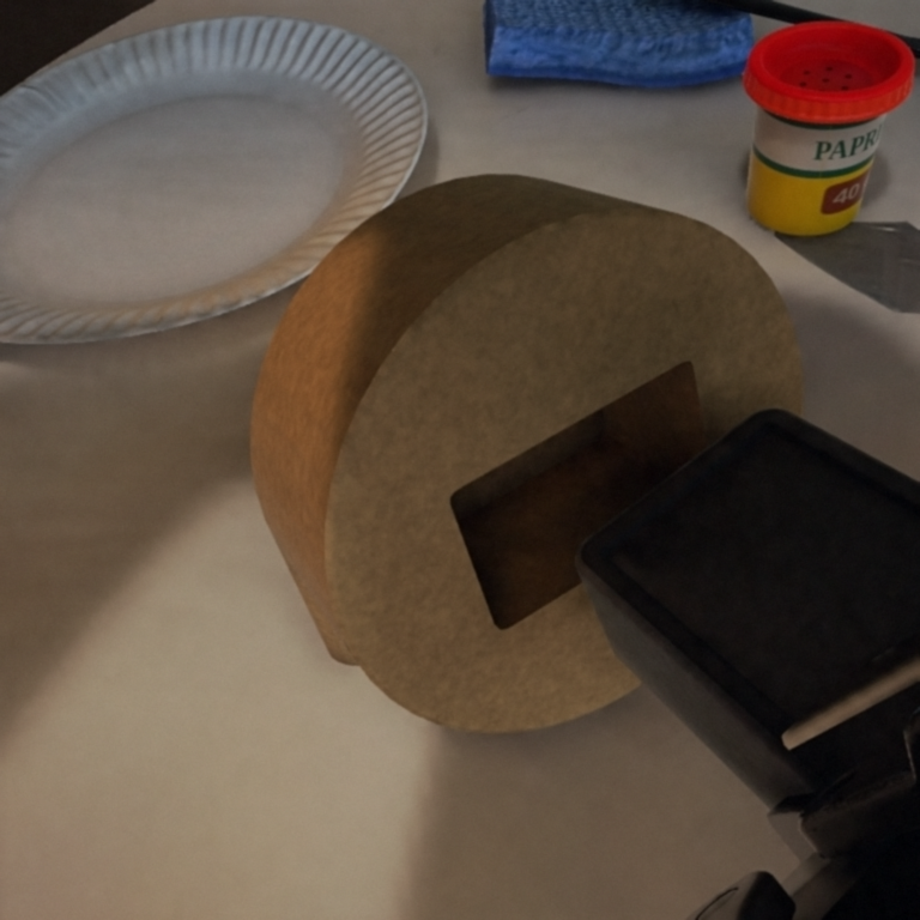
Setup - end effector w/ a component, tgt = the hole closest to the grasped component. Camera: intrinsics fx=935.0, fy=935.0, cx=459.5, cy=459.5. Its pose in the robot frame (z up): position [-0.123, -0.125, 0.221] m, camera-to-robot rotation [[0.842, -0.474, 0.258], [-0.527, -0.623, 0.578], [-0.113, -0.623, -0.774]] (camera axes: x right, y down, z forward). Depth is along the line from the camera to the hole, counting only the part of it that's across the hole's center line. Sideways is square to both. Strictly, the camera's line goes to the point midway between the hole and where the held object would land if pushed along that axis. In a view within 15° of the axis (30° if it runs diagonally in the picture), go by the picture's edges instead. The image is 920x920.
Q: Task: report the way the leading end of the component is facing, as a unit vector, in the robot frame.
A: [0.00, 0.97, -0.25]
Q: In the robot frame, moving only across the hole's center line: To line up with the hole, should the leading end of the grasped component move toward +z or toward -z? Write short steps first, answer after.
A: Move toward the bottom of the picture ≈ 5.5 mm, along [-0.85, -0.18, -0.50]
Move away from the viewer ≈ -13.4 mm, along [0.53, -0.28, -0.80]
z: 5.5 × -0.5 + -13.4 × -0.8 = 8.0 mm
So: +z
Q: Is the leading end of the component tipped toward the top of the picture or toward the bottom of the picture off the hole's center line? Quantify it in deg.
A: Up, 3°
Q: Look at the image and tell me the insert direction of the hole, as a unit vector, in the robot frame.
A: [0.00, 0.94, -0.34]
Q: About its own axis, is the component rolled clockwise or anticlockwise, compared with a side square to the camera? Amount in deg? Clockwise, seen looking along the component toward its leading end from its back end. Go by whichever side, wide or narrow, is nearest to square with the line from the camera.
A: Clockwise, 23°
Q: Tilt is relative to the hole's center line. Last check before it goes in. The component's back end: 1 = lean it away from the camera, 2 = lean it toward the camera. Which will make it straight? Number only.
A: 2
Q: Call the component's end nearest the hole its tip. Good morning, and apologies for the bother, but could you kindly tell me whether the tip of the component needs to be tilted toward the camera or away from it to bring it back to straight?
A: Away
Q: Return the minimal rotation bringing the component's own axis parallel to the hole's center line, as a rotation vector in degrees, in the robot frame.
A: [-5, 0, 0]
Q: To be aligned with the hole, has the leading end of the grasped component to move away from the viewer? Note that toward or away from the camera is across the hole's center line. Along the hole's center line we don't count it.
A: No
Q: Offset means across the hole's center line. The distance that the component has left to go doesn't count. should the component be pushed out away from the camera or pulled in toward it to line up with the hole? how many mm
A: pulled in toward the camera, 13.4 mm
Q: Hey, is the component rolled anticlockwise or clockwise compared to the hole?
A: Anticlockwise
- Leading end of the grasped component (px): (683, 524)
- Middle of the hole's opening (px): (593, 497)
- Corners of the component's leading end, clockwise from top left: (568, 547), (762, 401), (783, 505), (609, 640)
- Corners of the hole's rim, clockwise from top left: (446, 495), (691, 357), (716, 499), (498, 634)
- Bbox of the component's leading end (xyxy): [568, 401, 783, 640]
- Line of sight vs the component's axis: 54°
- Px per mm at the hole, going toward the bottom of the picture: 5.2
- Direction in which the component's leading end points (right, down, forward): [-0.48, -0.45, 0.75]
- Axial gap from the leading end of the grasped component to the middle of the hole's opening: 10.7 mm
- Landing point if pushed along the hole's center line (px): (649, 501)
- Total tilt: 5°
